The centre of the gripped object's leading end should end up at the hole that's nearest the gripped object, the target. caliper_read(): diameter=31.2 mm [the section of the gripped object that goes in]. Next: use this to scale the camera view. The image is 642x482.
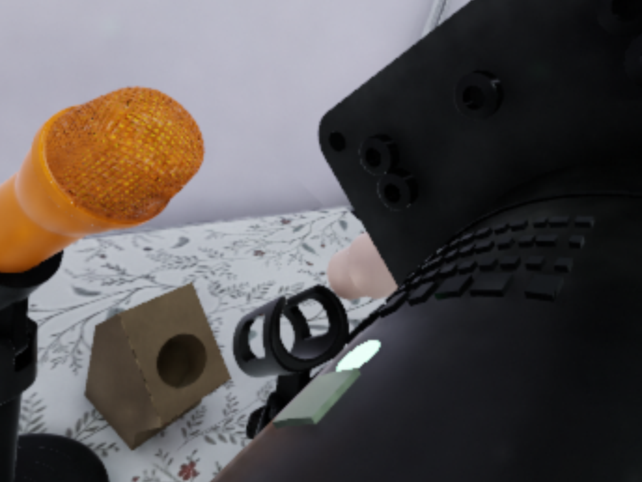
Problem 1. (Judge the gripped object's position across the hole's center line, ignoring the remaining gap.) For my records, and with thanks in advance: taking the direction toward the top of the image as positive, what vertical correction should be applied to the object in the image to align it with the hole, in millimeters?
-12.1 mm
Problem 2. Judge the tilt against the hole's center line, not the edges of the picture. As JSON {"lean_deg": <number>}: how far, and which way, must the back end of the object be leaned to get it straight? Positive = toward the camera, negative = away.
{"lean_deg": -8}
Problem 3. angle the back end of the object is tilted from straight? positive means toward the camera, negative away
+8°
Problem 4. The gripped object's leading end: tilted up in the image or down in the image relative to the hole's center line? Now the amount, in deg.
2 degrees up
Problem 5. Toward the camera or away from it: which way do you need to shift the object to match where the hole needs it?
Away
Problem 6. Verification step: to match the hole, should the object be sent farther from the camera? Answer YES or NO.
YES
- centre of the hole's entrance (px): [182, 359]
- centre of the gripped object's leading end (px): [346, 275]
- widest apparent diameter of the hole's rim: 56 px
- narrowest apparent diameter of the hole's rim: 48 px
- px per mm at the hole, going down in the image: 1.4
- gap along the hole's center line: 191.1 mm
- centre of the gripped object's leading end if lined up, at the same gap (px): [373, 290]
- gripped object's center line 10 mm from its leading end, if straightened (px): [360, 269]
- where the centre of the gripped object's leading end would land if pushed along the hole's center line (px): [157, 351]
